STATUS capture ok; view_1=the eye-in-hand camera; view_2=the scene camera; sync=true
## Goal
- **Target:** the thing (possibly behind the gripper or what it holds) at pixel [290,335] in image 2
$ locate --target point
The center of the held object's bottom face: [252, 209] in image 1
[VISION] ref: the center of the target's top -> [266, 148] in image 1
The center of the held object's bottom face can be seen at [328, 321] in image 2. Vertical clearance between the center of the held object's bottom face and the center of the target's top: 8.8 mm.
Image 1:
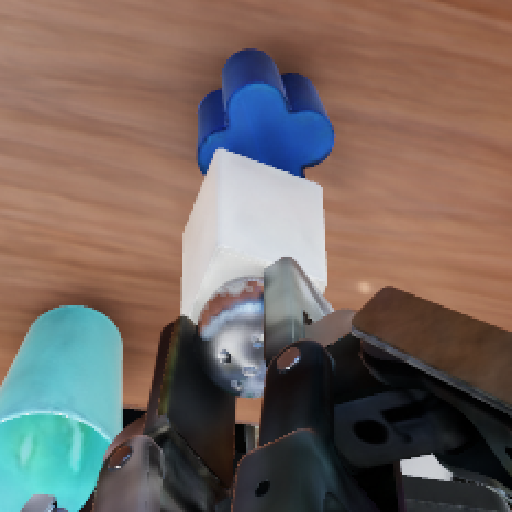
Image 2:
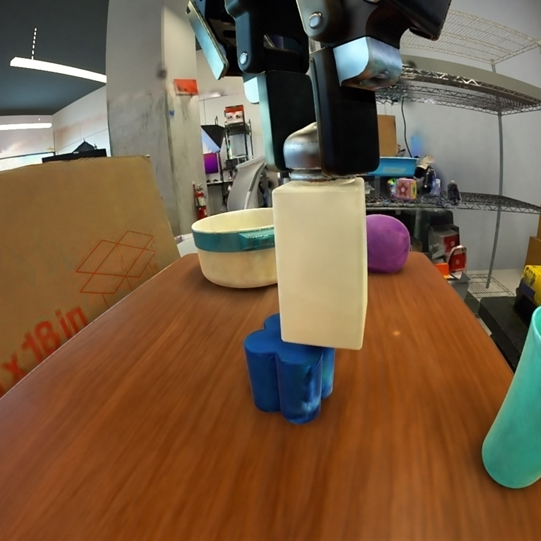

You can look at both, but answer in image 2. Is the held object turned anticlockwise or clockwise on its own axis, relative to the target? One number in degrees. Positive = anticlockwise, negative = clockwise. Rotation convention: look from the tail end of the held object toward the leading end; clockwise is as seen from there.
11
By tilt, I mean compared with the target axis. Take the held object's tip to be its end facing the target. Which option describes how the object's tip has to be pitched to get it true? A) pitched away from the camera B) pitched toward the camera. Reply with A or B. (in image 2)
B
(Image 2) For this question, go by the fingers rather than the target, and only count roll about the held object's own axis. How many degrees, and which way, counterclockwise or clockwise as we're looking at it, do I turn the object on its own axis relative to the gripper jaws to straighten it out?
34 degrees clockwise
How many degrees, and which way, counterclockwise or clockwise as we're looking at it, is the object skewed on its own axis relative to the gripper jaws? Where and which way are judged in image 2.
34 degrees counterclockwise
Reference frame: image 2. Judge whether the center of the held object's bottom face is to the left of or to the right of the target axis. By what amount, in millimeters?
17 mm right
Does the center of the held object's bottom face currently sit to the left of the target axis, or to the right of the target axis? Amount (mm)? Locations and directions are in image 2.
17 mm right
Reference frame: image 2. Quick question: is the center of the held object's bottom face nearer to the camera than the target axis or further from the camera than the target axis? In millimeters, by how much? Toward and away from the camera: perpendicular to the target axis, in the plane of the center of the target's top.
3 mm nearer
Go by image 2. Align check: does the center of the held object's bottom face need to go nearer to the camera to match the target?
no
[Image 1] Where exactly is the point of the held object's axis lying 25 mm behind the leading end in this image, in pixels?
[251, 247]
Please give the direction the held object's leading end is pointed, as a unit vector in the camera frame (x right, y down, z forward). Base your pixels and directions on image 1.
[-0.01, -0.33, 0.94]
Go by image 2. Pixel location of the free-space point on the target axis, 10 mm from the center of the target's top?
[289, 316]
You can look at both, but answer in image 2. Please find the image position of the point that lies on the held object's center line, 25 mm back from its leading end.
[327, 269]
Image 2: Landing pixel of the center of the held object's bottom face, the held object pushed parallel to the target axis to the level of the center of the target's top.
[327, 337]
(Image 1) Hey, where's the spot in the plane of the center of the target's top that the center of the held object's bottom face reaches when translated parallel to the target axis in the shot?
[250, 197]
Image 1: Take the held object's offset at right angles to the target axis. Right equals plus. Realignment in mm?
8 mm
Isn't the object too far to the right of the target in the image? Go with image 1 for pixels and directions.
No
